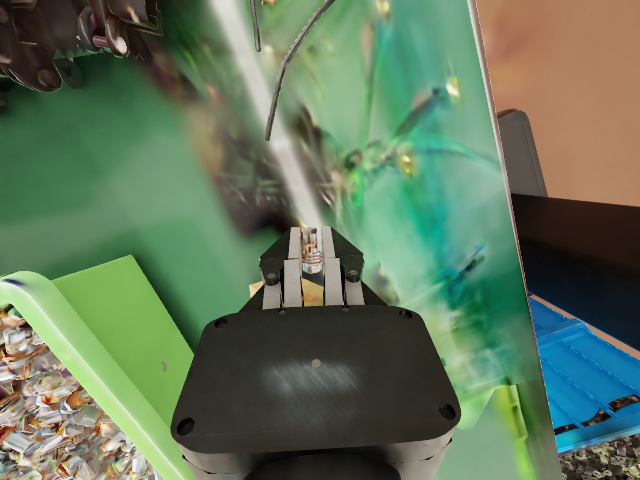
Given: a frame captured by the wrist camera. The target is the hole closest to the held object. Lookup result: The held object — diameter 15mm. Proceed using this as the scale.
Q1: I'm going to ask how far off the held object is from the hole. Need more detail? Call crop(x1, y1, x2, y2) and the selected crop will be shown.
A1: crop(270, 210, 400, 340)
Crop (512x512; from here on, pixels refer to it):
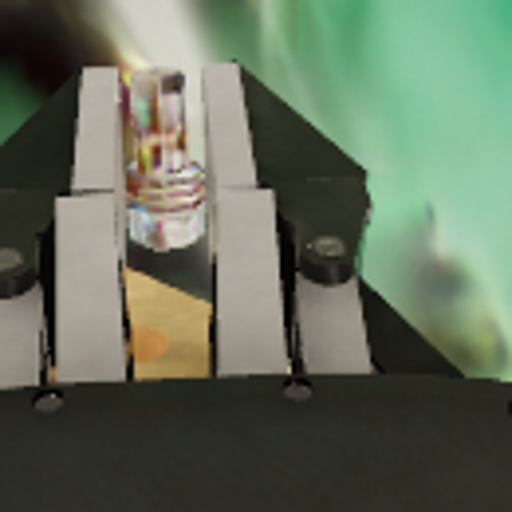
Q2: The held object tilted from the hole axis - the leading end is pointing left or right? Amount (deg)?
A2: left, 0.3°
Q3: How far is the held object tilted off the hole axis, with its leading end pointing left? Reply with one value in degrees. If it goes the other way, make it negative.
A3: +0.3
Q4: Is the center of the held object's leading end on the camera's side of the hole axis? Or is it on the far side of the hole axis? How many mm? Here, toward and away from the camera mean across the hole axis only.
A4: camera's side, 8.8 mm
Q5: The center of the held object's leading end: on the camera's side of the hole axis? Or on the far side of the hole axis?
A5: camera's side
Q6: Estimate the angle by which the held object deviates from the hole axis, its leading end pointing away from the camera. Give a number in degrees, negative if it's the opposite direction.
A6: -0.1
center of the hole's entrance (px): [127, 345]
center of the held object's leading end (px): [167, 238]
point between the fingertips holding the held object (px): [162, 135]
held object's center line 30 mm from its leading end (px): [157, 77]
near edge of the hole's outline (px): [128, 364]
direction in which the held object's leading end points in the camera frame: [0.05, 0.97, 0.24]
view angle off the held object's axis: 69.8°
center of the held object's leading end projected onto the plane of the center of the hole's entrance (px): [175, 362]
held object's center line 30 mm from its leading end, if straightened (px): [156, 77]
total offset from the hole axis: 12.5 mm
